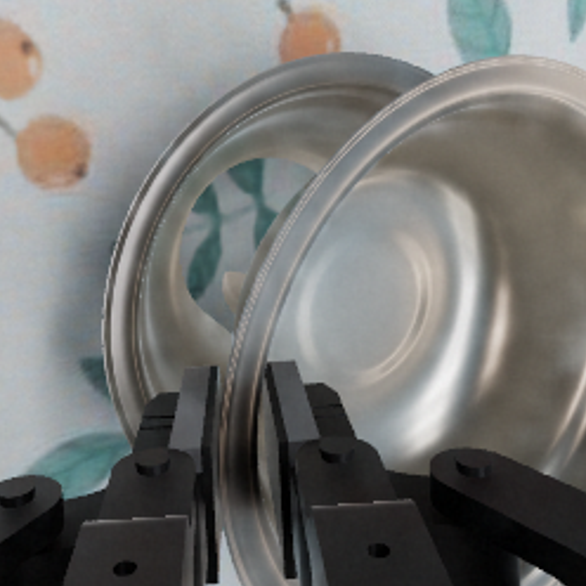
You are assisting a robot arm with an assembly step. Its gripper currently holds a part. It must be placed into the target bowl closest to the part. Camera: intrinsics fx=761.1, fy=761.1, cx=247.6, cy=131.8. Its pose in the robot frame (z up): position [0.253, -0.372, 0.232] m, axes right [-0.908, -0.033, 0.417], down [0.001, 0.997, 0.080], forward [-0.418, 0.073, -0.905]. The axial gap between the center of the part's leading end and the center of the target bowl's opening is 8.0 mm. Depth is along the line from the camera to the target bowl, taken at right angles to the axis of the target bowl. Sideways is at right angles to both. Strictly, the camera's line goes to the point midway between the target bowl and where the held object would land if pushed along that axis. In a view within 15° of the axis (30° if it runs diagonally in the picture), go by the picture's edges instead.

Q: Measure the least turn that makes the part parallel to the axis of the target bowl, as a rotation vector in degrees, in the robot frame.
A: [2, 5, 0]
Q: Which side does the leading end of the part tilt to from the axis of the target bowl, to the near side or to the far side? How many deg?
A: 6° to the near side
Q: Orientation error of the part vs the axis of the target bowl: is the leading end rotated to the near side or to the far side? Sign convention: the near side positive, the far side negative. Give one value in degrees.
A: 6
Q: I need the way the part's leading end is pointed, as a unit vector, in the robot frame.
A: [0.09, -0.04, -0.99]
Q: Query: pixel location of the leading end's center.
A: (364, 305)
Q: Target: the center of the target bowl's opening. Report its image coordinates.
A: (345, 299)
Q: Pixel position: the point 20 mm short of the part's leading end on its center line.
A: (417, 332)
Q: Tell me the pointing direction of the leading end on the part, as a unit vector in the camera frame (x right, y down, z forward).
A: [-0.50, -0.12, 0.86]
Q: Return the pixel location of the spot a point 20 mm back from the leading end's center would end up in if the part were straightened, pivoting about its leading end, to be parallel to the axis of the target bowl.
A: (411, 330)
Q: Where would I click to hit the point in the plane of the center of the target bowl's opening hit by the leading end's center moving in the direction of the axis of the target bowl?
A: (348, 297)
